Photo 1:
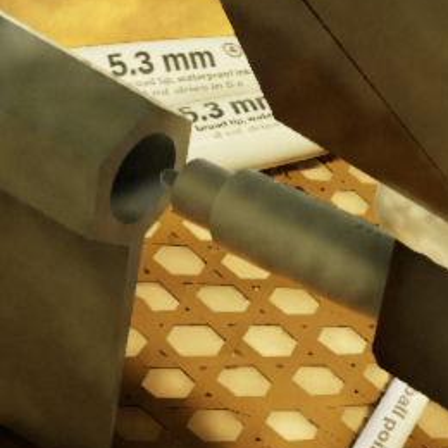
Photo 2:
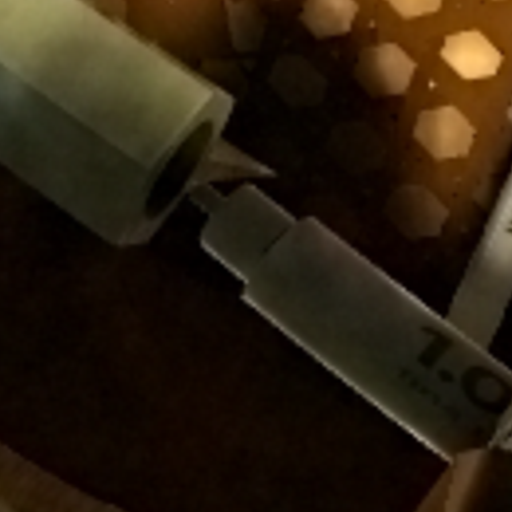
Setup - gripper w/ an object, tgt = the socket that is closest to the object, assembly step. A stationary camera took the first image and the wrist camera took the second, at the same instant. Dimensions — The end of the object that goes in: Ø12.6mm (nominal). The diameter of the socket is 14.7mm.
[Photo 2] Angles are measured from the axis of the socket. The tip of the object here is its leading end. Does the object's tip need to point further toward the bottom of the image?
Yes
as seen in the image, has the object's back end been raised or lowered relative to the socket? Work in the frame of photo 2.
it's been lowered.
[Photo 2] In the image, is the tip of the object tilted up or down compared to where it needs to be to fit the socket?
up
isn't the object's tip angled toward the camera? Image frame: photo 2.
no
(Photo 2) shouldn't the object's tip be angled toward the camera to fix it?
yes
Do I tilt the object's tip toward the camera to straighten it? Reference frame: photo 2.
Yes.
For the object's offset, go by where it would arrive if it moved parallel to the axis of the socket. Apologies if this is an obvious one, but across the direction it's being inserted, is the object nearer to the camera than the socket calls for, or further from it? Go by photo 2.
nearer
